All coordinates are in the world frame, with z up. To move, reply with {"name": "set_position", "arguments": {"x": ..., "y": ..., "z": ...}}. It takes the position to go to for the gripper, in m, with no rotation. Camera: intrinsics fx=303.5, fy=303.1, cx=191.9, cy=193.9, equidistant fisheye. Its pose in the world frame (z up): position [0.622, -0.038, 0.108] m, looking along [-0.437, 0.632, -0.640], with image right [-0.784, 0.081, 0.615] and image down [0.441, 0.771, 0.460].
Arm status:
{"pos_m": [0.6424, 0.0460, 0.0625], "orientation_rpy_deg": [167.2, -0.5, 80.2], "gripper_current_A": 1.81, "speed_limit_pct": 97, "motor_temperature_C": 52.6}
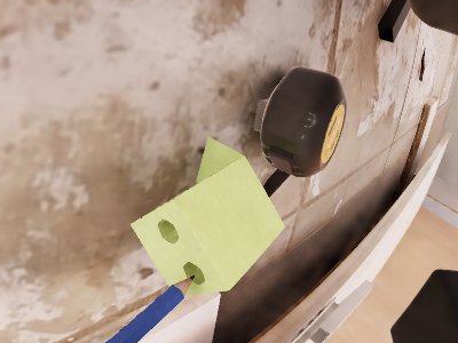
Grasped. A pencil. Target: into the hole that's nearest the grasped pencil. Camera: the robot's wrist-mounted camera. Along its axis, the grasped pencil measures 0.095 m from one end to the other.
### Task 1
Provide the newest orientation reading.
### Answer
[167.2, -0.5, 80.2]
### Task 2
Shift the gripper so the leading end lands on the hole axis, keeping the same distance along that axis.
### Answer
{"name": "set_position", "arguments": {"x": 0.6432, "y": 0.0480, "z": 0.0606}}
